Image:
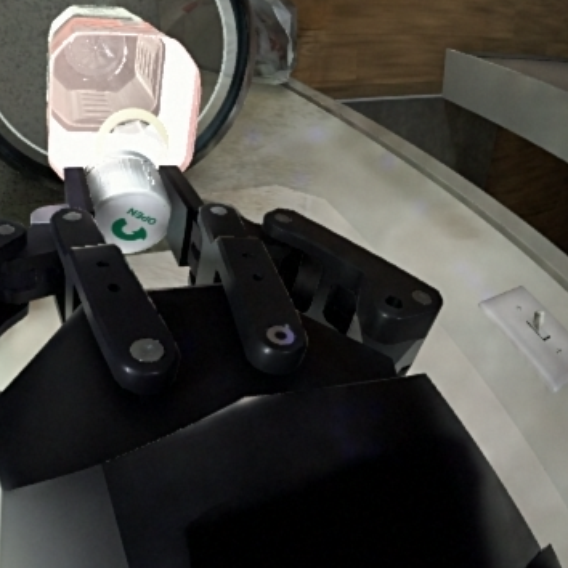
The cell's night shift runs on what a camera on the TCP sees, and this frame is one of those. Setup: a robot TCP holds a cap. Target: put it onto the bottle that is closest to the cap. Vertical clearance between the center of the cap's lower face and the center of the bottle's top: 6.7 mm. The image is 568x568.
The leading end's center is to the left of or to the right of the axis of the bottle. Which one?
left
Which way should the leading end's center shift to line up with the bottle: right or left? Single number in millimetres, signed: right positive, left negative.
10
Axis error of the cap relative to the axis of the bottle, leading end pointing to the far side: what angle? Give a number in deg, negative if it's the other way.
-13
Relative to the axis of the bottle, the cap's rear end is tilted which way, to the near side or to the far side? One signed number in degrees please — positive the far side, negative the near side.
13
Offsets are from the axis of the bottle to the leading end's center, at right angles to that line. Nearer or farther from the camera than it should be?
farther
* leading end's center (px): x=118, y=183
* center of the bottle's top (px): x=140, y=165
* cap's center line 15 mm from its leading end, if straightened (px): x=122, y=201
